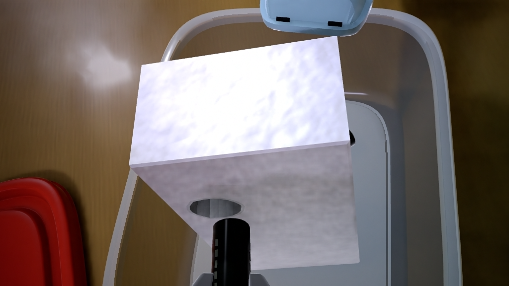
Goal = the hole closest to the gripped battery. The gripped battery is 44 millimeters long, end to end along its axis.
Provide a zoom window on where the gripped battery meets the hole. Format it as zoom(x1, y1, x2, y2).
zoom(160, 146, 300, 286)
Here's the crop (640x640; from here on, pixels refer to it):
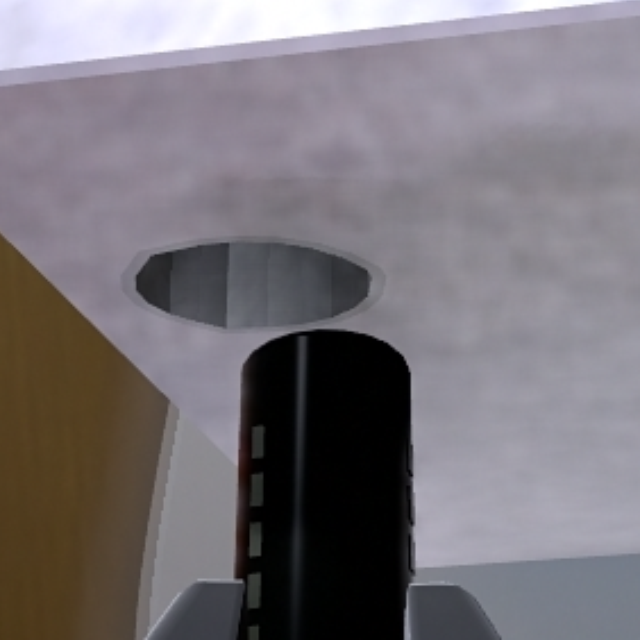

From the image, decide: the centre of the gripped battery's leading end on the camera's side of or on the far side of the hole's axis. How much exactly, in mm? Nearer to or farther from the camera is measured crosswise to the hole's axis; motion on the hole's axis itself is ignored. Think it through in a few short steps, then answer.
Leading end at (325,349), hole at (250,286)
Gap along the axis ≈ 5.8 mm
Pushed straight in, it lands at (326,260)
Its miss has a component of 26.9 px towards the camera
Scale that way ≈ 5.82 px/mm
Offset = 26.9 / 5.82 = 4.6 mm
=> camera's side, 4.6 mm

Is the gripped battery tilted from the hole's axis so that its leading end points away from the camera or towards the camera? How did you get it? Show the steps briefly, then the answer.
If it were straight, the gripped battery would be seen about 71° from end-on
It's seen about 60° from end-on
Its tail end leans 71 - 60 = 11° towards the camera, so its leading end points away from the camera
=> away

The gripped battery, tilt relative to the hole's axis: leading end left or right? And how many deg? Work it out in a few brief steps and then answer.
Leading end at (325,349)
10 mm back along its center line: (324,500)
If it were straight, that would be at (324,511)
The difference has a component of 0.1 px right
At about 17.1 px/mm, that's 0.1 / 17.1 = 0.0 mm
Its tail end leans asin(0.0 / 10) = 0° that way
=> 0°

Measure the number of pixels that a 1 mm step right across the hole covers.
15.7
